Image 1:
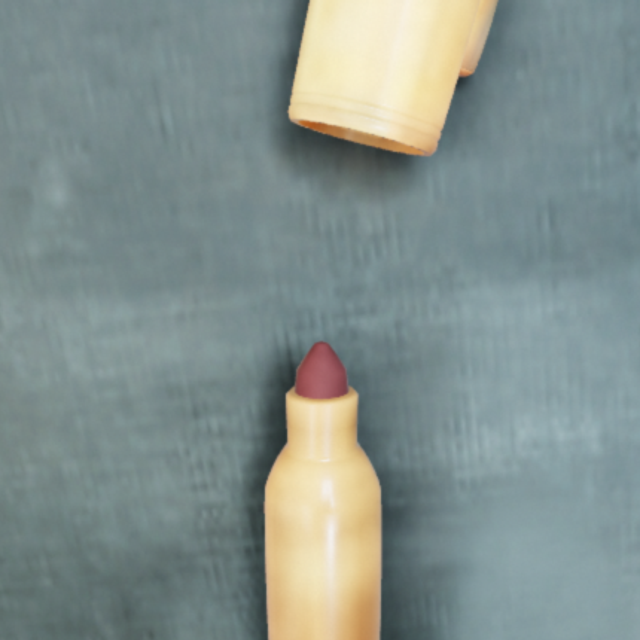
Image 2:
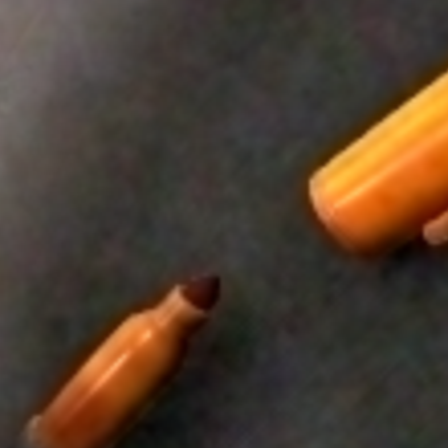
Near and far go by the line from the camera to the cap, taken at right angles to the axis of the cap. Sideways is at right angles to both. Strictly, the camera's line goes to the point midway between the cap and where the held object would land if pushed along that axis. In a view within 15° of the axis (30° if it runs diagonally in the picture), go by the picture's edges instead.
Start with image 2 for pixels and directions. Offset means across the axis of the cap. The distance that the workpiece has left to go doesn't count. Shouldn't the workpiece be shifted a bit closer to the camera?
No
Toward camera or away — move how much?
3.5 mm away from the camera.
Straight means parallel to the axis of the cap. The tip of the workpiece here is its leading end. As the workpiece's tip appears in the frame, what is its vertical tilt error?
Tip tilted up
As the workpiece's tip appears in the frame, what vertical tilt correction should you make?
Tip tilted down
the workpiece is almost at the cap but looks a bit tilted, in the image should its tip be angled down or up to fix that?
its tip should be angled down.
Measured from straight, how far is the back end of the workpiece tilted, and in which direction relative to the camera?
9°, toward the camera
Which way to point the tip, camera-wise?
Toward the camera.
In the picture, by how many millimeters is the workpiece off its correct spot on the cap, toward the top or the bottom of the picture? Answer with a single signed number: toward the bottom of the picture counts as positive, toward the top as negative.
-3.3 mm
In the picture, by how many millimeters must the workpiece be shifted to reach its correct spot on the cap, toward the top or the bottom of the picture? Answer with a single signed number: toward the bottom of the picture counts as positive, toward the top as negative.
+3.3 mm
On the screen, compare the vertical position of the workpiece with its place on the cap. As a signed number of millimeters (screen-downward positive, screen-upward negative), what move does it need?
+3.3 mm
